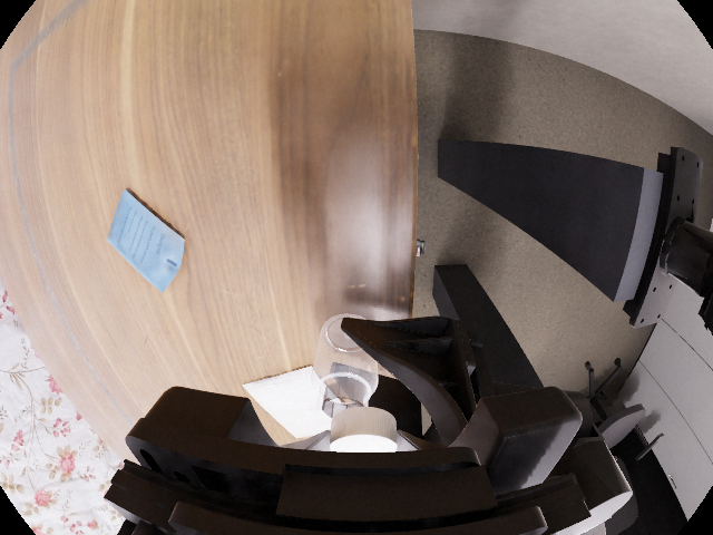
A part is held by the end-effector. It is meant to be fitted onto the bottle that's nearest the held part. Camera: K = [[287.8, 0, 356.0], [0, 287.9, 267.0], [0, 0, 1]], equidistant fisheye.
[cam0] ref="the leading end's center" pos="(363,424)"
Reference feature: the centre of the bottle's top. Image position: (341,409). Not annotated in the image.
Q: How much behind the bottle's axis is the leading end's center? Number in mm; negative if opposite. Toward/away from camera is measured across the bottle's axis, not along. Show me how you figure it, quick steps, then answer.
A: Leading end at (363,424), bottle at (341,409)
Gap along the axis ≈ 14.4 mm
Pushed straight on, it lands at (364,405)
Its miss has a component of 5.4 px toward the viewer
Scale that way ≈ 0.95 px/mm
Offset = 5.4 / 0.95 = 5.7 mm
Answer: -5.7
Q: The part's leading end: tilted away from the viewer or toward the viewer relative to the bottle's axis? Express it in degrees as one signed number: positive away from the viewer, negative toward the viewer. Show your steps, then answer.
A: If it were straight, the part would be seen about 56° from end-on
It's seen about 58° from end-on
Its rear end leans 58 - 56 = 2° away from the viewer, so its leading end points toward the viewer
Answer: -2
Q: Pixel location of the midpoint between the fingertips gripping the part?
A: (361,436)
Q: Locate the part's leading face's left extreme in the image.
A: (331,422)
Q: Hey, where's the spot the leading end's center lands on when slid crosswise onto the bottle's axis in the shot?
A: (340,428)
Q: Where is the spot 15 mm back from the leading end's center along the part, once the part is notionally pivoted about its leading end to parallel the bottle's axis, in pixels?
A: (363,446)
